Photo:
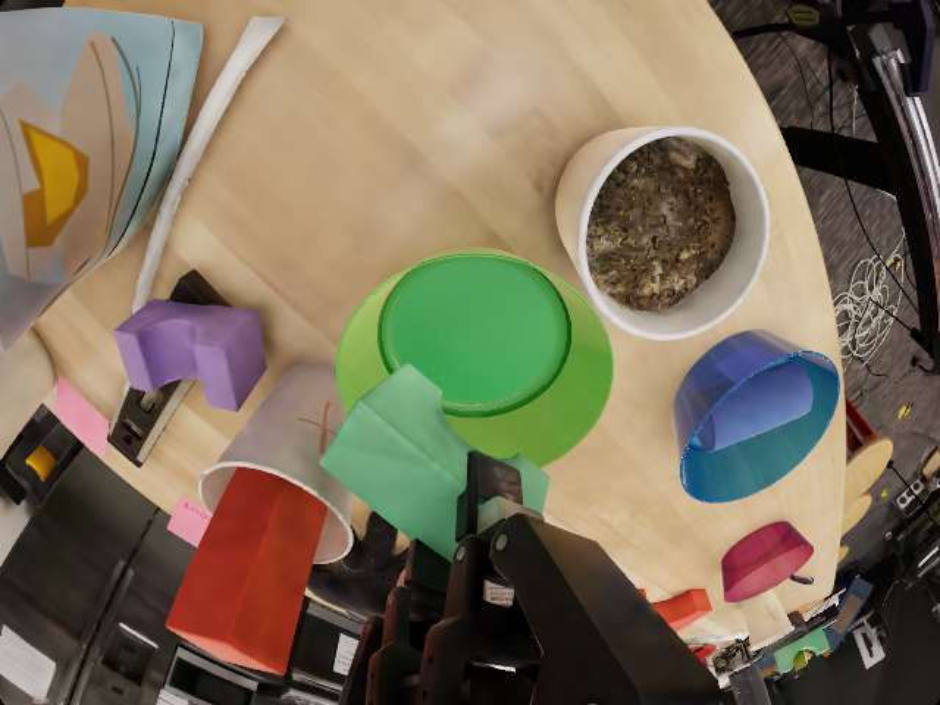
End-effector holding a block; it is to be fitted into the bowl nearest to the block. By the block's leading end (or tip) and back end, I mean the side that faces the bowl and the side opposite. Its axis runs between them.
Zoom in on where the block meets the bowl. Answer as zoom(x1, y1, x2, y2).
zoom(230, 190, 720, 680)
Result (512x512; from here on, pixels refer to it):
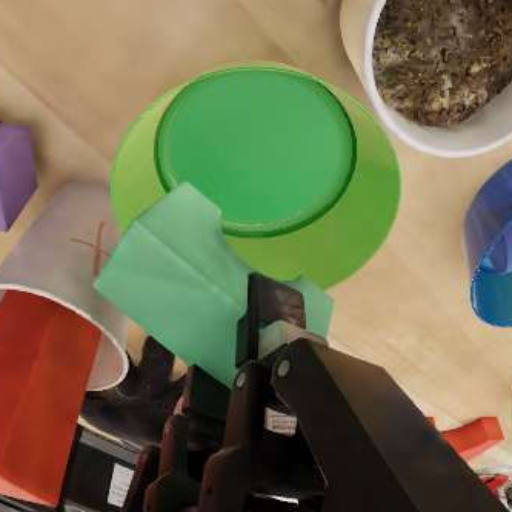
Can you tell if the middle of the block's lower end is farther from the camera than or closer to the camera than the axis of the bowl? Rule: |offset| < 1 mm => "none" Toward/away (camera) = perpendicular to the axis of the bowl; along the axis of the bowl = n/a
Farther
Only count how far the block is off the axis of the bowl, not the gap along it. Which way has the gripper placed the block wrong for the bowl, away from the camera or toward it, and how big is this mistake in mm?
Away from the camera, 17.6 mm.
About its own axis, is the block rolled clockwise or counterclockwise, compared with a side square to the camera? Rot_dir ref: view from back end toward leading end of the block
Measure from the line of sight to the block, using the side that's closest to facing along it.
Clockwise
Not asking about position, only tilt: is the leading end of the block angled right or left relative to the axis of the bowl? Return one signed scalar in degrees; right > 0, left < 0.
17
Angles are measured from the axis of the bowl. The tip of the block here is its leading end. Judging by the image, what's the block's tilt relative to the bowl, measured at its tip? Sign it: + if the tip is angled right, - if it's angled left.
17°
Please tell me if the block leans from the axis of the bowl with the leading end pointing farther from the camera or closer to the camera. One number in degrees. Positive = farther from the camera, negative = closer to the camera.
13
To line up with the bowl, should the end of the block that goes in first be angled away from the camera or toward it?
toward
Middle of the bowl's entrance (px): [255, 211]
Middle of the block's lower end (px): [235, 270]
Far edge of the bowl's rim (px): [252, 305]
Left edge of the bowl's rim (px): [113, 207]
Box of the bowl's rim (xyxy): [113, 71, 398, 304]
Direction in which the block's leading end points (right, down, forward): [0.29, -0.30, 0.91]
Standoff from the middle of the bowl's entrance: 1.60 cm
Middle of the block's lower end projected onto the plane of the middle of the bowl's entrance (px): [236, 243]
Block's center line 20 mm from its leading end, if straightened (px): [234, 309]
